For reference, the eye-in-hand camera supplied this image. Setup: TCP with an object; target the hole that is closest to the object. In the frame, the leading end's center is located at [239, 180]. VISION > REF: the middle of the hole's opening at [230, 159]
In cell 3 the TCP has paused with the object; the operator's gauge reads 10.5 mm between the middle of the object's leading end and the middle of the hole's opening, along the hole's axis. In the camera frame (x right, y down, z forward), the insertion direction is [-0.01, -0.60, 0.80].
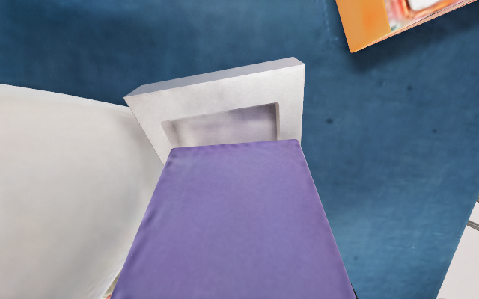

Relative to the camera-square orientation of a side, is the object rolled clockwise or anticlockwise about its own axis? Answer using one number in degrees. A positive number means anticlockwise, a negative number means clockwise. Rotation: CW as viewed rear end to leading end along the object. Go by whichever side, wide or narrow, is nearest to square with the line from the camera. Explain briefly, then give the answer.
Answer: Across its leading end, its midline runs from [190, 183] to [290, 178]
Square to the camera, that would run from [189, 180] to [289, 180]
So it's rolled about 5° anticlockwise
=> +5

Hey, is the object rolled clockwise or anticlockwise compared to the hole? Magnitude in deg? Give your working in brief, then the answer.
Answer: Across its leading end, its midline runs from [190, 183] to [290, 178]
Matched to the hole, that would run from [191, 185] to [290, 175]
So it's rolled about 5° clockwise
=> Clockwise, 5°

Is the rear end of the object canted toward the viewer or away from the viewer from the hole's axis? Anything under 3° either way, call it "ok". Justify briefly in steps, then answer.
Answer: Leading end at [239, 180]
50 mm back along its center line: [239, 265]
If it were straight, that would be at [241, 261]
The difference has a component of 5.2 px away from the viewer
At about 0.85 px/mm, that's 5.2 / 0.85 = 6.1 mm
Its rear end leans asin(6.1 / 50) = 7° that way, so its leading end points toward the viewer
=> Away

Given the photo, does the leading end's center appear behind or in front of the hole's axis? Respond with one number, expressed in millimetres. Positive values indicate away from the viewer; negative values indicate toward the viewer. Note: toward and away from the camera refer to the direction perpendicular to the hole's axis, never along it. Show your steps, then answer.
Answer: Leading end at [239, 180], hole at [230, 159]
Gap along the axis ≈ 10.5 mm
Pushed straight in, it lands at [239, 170]
Its miss has a component of 10.2 px away from the viewer
Scale that way ≈ 1.03 px/mm
Offset = 10.2 / 1.03 = 9.9 mm
=> +9.9

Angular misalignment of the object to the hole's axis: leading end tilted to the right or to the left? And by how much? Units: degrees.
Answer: Right, 1°

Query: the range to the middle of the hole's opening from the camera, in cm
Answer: 12.1 cm

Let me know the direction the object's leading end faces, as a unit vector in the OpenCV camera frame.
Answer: [0.00, -0.69, 0.72]
